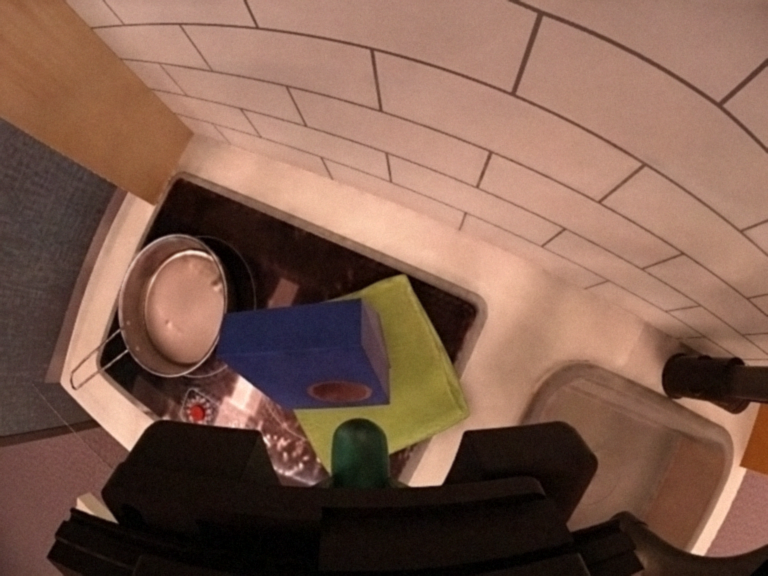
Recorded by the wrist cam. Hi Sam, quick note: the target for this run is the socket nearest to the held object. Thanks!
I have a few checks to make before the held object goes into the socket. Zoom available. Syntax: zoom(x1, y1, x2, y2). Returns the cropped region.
zoom(260, 370, 440, 550)
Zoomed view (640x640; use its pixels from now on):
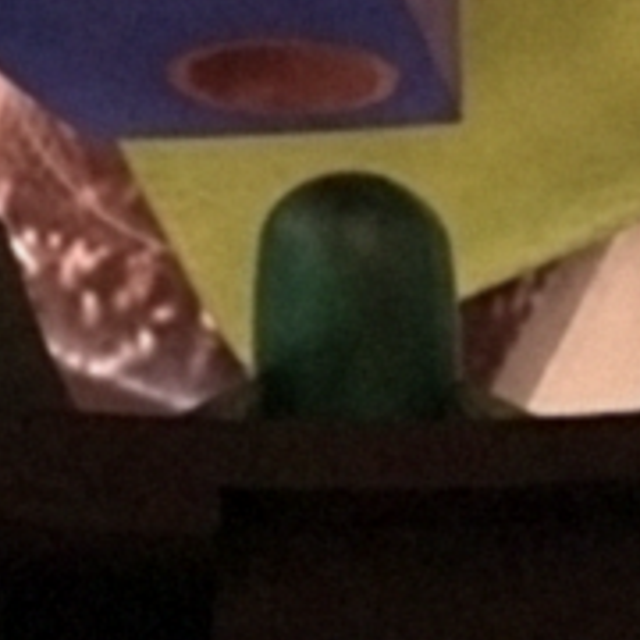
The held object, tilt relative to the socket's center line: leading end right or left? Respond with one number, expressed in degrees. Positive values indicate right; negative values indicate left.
1
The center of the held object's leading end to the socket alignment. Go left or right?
left
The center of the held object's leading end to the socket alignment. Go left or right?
left
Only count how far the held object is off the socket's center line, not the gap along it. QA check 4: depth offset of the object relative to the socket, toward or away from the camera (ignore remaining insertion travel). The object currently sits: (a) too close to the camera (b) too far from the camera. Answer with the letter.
a
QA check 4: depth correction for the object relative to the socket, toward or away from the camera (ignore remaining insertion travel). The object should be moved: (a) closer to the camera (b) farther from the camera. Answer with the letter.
b
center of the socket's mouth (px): (283, 80)
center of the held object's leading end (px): (352, 173)
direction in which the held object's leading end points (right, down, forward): [-0.02, -0.81, 0.59]
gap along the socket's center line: 1.43 cm
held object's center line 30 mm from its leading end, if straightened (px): (355, 395)
